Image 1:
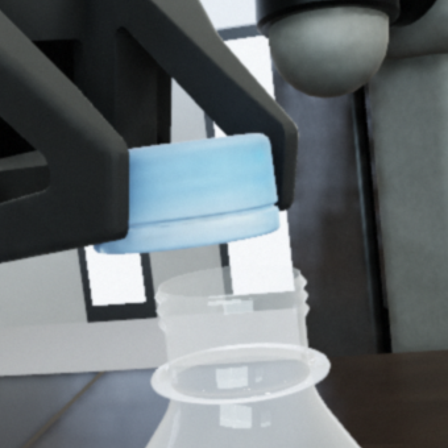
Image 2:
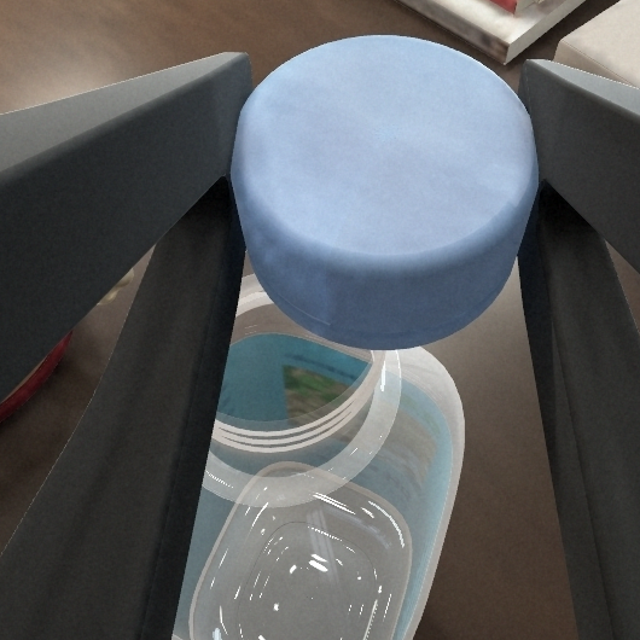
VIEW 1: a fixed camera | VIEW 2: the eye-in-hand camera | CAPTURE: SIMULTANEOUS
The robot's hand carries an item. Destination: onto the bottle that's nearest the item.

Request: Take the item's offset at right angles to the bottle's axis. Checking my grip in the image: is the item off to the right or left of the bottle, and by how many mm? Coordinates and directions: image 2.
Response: Right, 12 mm

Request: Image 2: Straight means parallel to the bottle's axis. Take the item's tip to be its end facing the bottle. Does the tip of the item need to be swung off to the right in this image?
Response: No.

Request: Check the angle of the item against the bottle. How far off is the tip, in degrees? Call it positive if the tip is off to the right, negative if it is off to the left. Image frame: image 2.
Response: +2°

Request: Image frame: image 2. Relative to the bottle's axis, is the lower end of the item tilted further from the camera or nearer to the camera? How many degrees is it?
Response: 3° further

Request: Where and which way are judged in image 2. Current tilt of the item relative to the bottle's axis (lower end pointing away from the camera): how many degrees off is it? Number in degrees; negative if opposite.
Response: +3
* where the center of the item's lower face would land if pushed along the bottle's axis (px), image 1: (194, 301)
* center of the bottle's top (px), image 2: (275, 313)
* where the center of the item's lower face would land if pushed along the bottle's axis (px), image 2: (377, 269)

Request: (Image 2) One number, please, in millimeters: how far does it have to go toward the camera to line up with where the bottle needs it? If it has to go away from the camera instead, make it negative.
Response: +6 mm
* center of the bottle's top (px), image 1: (229, 282)
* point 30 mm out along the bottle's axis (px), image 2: (256, 142)
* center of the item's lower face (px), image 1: (186, 240)
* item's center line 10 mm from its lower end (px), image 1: (179, 179)
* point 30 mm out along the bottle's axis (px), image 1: (209, 113)
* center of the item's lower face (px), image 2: (381, 221)
